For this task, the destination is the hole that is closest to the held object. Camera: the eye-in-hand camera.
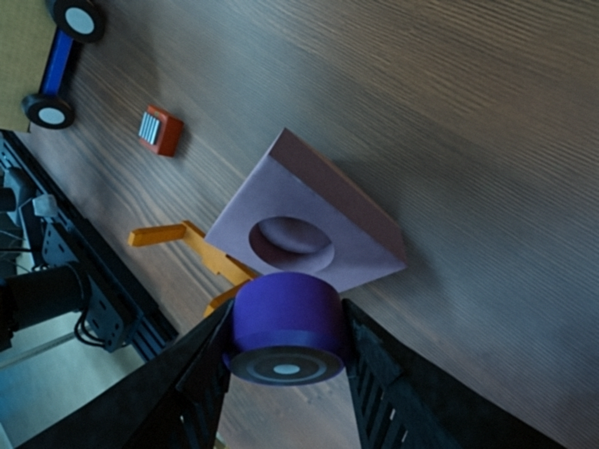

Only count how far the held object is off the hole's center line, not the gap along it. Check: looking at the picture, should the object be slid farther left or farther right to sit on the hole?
Farther left

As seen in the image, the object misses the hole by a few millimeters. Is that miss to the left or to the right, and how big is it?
To the right, 5.3 mm

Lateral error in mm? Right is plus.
5.3 mm

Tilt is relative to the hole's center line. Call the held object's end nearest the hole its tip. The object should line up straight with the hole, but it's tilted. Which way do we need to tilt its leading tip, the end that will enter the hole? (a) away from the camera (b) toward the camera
b

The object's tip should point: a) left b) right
b
